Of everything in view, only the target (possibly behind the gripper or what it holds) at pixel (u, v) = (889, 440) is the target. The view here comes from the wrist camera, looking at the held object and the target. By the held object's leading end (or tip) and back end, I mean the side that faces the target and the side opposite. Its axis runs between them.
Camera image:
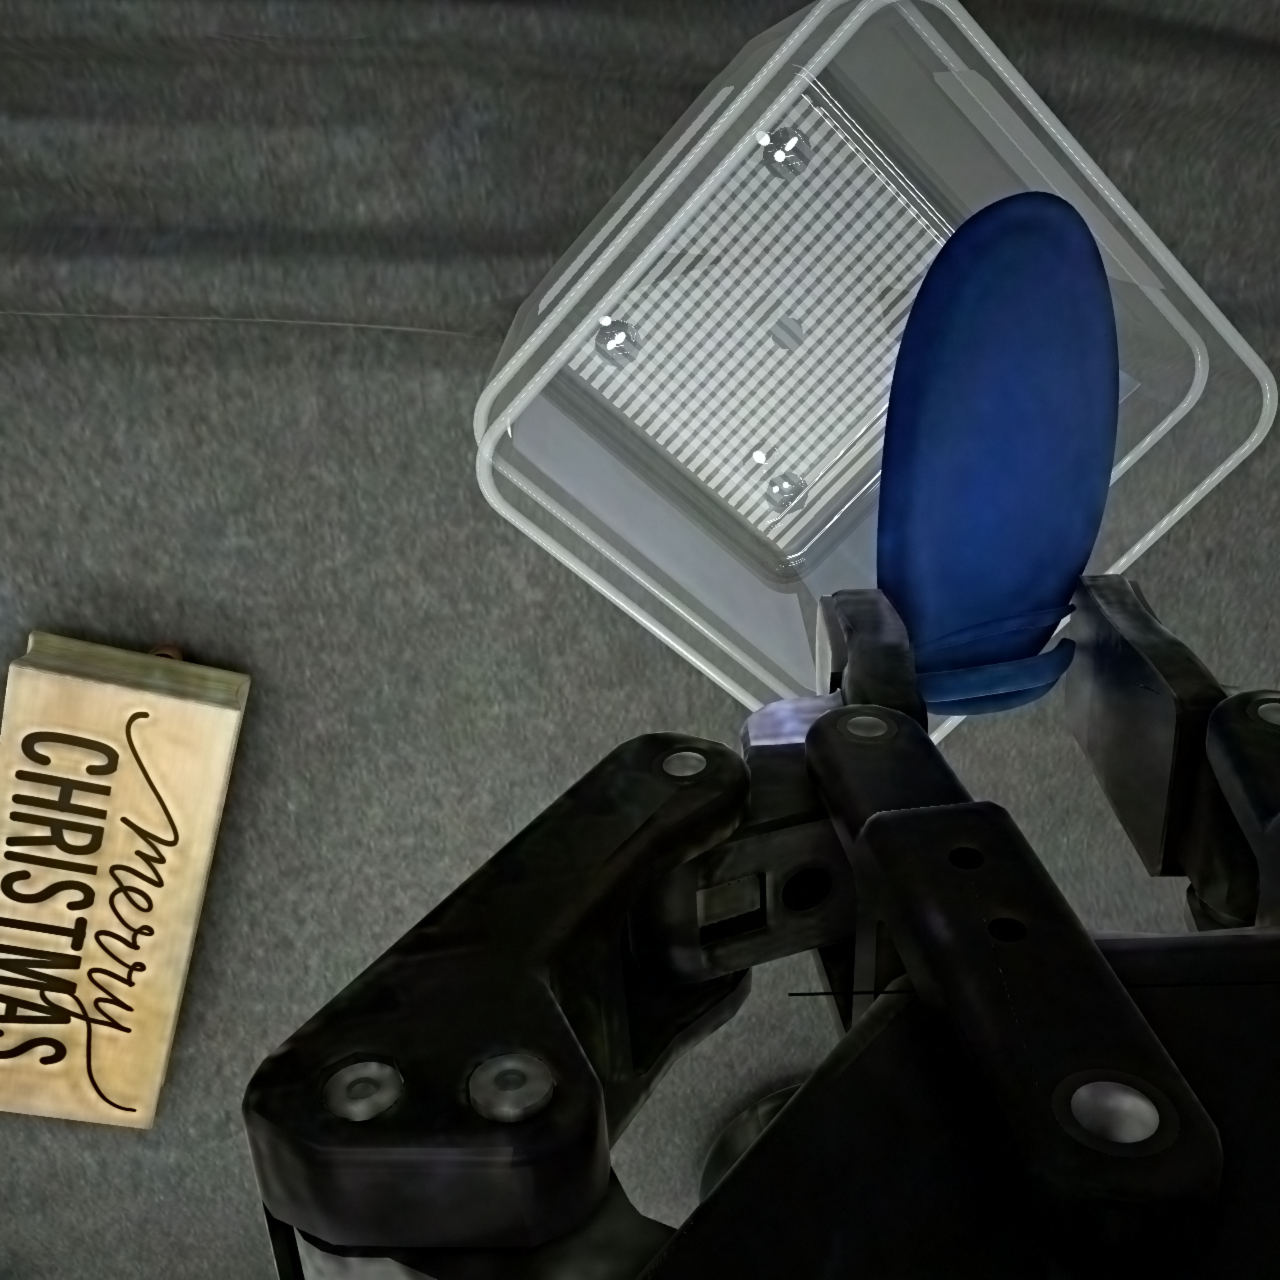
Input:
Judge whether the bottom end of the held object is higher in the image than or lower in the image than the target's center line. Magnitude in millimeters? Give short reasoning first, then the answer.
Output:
Leading end at (995, 468), target at (889, 440)
Gap along the axis ≈ 48.4 mm
Pushed straight in, it lands at (883, 368)
Its miss has a component of 72.7 px up in the image
Scale that way ≈ 6.11 px/mm
Offset = 72.7 / 6.11 = 11.9 mm
Answer: 11.9 mm higher
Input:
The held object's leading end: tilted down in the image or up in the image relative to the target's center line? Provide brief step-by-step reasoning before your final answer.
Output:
Leading end at (995, 468)
10 mm back along its center line: (1016, 487)
If it were straight, that would be at (1026, 496)
The difference has a component of 9.6 px up in the image
At about 8.07 px/mm, that's 9.6 / 8.07 = 1.2 mm
Its back end leans asin(1.2 / 10) = 7° that way, so its leading end points down in the image
Answer: Down
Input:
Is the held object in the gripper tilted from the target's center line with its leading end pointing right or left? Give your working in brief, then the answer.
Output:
Leading end at (995, 468)
10 mm back along its center line: (1016, 487)
If it were straight, that would be at (1026, 496)
The difference has a component of 10.7 px left
At about 8.13 px/mm, that's 10.7 / 8.13 = 1.3 mm
Its back end leans asin(1.3 / 10) = 7° that way, so its leading end points right
Answer: Right
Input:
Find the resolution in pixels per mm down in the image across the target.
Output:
6.0
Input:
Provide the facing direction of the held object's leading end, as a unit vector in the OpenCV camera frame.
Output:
[0.01, -0.34, 0.94]
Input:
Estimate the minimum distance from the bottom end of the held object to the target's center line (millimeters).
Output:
12.0
